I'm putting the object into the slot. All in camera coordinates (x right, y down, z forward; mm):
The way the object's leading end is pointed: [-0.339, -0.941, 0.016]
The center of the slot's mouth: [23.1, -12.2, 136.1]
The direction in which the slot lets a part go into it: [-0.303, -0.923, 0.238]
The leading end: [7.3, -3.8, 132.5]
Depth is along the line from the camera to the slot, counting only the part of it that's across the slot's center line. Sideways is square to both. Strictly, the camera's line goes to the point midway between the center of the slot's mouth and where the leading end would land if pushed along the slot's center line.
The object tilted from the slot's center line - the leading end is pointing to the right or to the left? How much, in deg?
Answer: 0.0 degrees
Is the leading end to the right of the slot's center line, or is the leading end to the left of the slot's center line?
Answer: left
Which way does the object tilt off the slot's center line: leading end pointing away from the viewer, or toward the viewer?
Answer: toward
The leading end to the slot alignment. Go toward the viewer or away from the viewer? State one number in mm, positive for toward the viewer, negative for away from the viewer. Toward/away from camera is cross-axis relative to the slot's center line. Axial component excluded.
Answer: -5
